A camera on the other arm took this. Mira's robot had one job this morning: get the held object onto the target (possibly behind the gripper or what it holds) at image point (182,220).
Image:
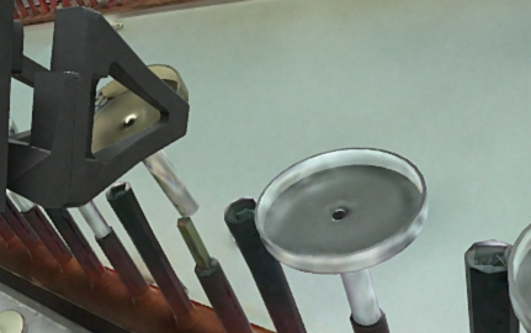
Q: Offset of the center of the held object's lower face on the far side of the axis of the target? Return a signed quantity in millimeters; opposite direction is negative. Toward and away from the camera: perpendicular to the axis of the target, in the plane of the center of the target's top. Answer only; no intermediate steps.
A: 4

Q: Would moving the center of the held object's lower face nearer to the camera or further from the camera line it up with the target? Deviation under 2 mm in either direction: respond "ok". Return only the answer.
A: nearer

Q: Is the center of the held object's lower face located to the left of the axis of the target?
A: no

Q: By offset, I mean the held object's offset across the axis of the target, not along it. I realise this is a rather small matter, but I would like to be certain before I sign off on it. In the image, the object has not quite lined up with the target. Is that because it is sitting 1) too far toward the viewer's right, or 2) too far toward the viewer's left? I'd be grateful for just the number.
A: 1

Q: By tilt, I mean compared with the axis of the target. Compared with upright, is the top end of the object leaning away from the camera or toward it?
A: toward

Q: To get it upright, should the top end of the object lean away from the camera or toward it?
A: away

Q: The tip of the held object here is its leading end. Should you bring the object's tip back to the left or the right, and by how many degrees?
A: The left, 6.4°

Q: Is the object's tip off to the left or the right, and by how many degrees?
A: The right, 6.4°

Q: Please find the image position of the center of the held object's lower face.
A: x=189, y=208

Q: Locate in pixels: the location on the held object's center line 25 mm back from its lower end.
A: x=169, y=179

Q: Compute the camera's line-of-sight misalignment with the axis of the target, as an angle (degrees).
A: 53.0

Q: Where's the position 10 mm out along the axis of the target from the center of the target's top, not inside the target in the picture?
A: x=176, y=207

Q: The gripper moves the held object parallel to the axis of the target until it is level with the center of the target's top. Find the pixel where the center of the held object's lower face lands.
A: x=190, y=211

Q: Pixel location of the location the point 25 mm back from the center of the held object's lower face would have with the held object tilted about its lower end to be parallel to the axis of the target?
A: x=172, y=175
